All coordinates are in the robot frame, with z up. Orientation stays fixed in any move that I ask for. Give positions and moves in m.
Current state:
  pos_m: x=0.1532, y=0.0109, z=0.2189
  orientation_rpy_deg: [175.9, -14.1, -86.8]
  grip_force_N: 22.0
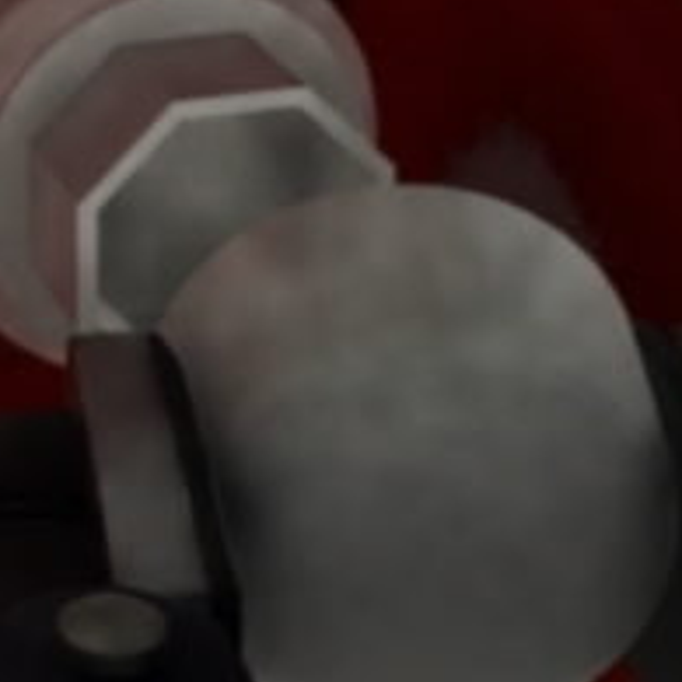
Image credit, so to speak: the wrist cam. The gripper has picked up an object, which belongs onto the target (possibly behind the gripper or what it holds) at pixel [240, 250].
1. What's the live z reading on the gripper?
0.2189
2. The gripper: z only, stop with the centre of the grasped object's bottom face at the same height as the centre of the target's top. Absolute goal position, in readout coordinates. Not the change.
x=0.1532, y=0.0109, z=0.1946
